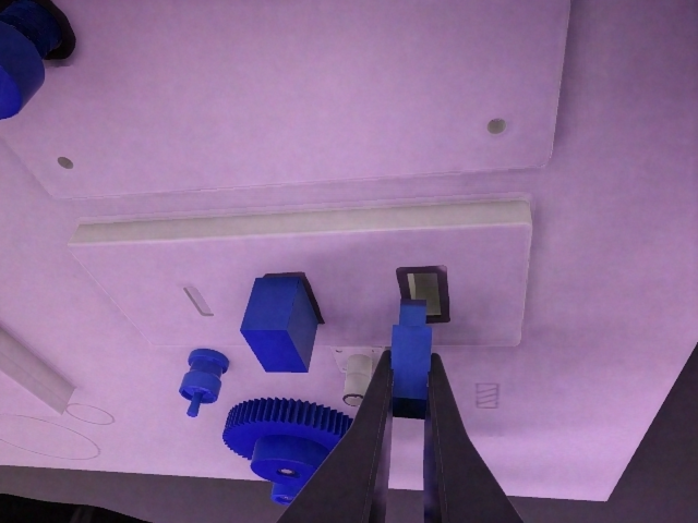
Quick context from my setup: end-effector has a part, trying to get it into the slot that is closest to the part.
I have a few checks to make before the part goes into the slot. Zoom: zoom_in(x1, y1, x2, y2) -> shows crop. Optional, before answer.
zoom_in(270, 230, 470, 430)
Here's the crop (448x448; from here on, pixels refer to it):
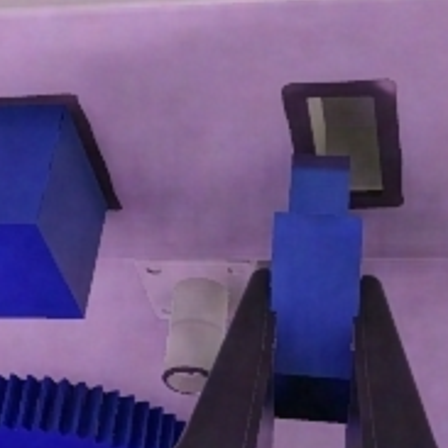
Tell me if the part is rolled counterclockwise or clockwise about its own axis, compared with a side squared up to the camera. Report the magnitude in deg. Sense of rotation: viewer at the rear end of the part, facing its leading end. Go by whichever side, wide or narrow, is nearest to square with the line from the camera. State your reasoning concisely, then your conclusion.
Across its leading end, its midline runs from (291, 202) to (346, 205)
Square to the camera, that would run from (291, 201) to (346, 205)
So it's rolled about 0°
So: 0 deg
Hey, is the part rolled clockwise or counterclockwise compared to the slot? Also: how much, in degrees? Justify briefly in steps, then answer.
Across its leading end, its midline runs from (291, 202) to (346, 205)
Matched to the slot, that would run from (291, 204) to (346, 203)
So it's rolled about 7° clockwise
So: 7 deg clockwise
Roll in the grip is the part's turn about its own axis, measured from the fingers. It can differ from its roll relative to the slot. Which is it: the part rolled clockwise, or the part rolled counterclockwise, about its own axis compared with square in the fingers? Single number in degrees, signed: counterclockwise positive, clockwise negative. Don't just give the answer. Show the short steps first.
Across its leading end, its midline runs from (291, 202) to (346, 205)
Square in the fingers, that would run from (291, 202) to (346, 205)
So it's rolled about 0°
So: 0
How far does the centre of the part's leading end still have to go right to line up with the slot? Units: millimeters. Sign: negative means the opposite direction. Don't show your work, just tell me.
+2.9
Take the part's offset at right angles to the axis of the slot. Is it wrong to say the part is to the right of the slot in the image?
Yes
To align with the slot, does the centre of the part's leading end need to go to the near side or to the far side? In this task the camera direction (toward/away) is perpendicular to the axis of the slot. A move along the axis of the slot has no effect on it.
near side
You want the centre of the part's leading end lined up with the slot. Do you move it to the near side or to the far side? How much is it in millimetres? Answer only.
9.1 mm to the near side
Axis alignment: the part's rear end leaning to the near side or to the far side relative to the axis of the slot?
near side
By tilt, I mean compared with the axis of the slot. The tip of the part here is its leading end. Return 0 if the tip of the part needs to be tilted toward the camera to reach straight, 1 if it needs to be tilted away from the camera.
0
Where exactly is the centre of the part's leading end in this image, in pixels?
(319, 203)
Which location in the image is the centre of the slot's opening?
(346, 149)
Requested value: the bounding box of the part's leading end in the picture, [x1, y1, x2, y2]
[291, 153, 350, 249]
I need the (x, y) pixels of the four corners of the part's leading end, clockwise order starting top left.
(292, 153), (350, 156), (343, 249), (291, 246)
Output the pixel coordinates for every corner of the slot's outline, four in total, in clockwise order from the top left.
(305, 97), (374, 95), (384, 196), (321, 197)
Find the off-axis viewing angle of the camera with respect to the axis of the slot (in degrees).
53
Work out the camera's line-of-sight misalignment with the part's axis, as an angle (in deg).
52
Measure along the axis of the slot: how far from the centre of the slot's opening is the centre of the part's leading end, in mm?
1.6 mm
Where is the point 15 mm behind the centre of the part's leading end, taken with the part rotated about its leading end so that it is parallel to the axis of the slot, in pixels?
(314, 314)
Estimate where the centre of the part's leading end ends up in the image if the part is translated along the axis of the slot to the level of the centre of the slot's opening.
(319, 192)
